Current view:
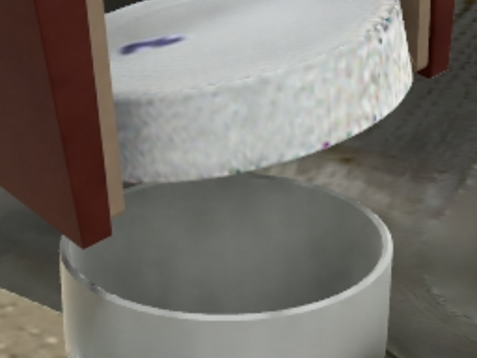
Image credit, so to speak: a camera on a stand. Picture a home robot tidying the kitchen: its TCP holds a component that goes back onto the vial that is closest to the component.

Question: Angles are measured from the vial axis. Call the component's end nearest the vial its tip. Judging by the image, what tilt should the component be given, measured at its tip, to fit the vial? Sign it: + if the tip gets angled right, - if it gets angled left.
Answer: -12°
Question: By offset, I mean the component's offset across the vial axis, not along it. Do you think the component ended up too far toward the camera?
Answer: No
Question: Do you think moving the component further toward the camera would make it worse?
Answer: No
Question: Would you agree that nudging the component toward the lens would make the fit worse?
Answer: No
